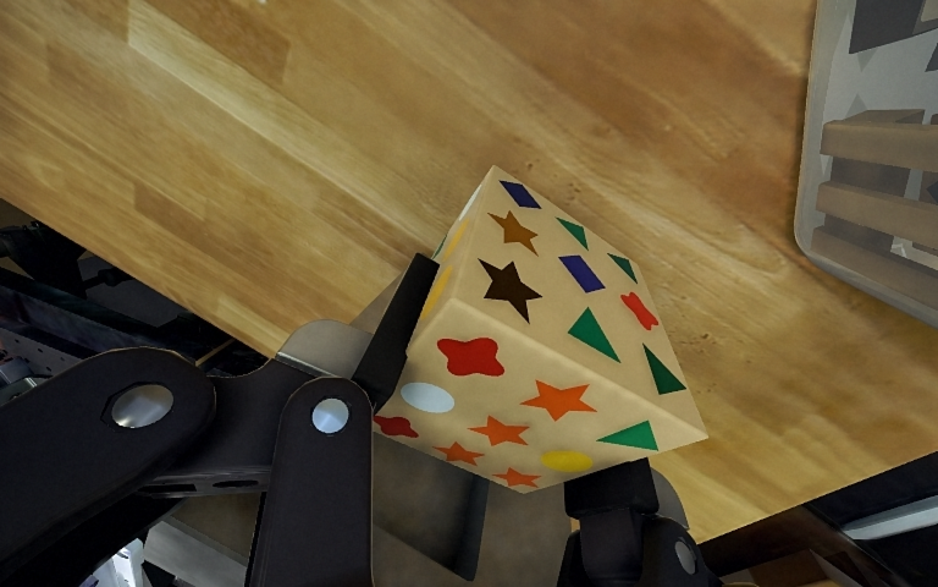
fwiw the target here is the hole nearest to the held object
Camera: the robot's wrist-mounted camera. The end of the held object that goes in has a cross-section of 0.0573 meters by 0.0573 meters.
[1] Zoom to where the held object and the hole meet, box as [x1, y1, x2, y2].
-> [90, 7, 670, 587]
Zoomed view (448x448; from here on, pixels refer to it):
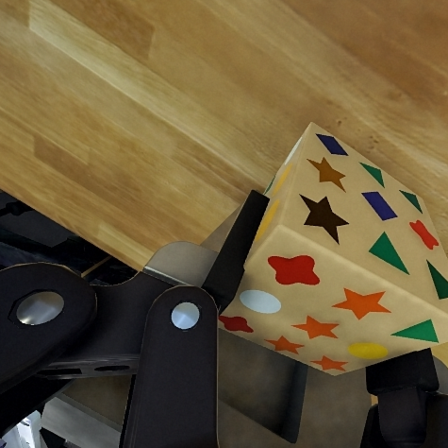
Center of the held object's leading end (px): (286, 285)
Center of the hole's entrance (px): (254, 325)
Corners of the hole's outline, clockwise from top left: (226, 248), (315, 310), (297, 447), (141, 352)
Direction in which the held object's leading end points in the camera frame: [-0.50, 0.59, 0.63]
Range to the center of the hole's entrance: 11.7 cm
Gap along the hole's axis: 19.0 mm
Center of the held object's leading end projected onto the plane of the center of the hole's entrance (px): (264, 307)
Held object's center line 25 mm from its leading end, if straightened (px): (321, 251)
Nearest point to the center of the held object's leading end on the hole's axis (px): (277, 303)
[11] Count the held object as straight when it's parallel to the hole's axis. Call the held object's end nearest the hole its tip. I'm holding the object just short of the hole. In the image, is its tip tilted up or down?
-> Up
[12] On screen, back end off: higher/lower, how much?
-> Lower, 3°
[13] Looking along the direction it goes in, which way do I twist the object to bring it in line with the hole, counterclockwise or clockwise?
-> Twist it 9° clockwise.
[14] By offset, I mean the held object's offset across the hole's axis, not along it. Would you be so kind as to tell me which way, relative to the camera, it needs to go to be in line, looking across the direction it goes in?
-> Toward the camera
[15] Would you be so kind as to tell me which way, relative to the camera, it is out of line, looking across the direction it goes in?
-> Away from the camera
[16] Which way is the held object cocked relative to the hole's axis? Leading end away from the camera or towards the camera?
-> Away
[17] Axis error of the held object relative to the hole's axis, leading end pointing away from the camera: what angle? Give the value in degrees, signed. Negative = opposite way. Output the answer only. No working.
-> 12
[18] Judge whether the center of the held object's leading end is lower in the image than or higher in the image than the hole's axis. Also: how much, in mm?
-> 2.7 mm higher
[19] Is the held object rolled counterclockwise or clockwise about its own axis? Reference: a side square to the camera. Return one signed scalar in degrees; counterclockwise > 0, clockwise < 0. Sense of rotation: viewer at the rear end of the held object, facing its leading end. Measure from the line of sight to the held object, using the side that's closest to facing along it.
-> 31
